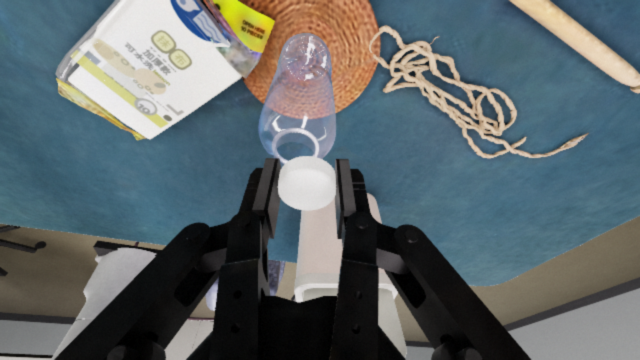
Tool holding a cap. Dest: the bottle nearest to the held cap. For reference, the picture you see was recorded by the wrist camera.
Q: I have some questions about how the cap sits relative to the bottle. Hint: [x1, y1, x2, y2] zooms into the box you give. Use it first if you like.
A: [250, 90, 370, 210]
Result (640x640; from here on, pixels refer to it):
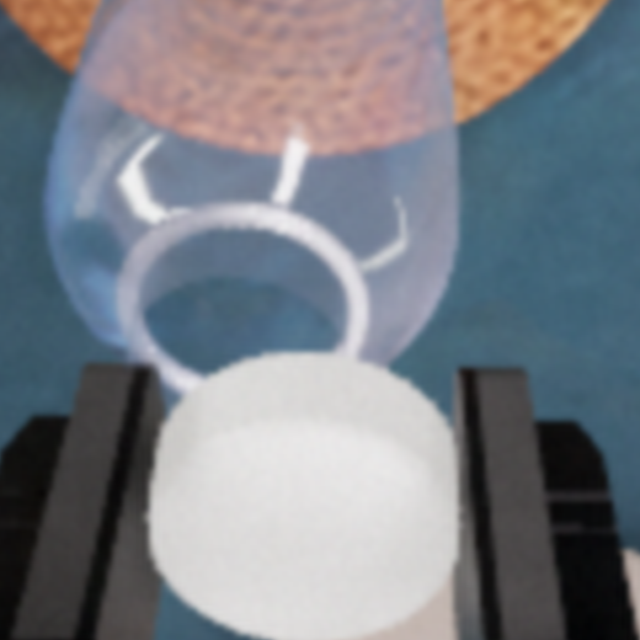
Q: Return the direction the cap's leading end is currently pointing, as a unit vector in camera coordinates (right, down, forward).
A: [0.00, -0.68, 0.73]
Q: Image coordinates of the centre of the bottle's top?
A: (243, 314)
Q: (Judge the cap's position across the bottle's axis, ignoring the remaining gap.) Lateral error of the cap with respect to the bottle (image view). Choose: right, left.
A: Right
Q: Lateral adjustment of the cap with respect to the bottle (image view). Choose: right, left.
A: Left
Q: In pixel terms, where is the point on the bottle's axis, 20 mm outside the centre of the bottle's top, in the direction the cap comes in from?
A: (231, 427)
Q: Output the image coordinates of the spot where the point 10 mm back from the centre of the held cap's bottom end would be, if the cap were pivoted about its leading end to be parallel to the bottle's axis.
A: (305, 542)
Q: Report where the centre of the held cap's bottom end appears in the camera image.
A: (308, 471)
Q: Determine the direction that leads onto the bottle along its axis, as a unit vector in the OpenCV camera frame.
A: [0.00, -0.71, 0.70]
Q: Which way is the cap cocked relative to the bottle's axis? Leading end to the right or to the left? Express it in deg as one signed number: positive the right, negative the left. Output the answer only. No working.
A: +0.4
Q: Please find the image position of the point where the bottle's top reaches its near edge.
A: (249, 205)
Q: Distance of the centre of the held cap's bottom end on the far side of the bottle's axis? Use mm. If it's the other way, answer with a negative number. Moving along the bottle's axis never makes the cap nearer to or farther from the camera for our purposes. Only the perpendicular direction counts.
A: -2.6
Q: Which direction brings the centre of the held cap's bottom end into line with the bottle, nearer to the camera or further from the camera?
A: further
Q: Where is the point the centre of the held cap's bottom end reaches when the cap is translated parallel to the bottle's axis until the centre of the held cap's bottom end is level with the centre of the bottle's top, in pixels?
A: (316, 303)
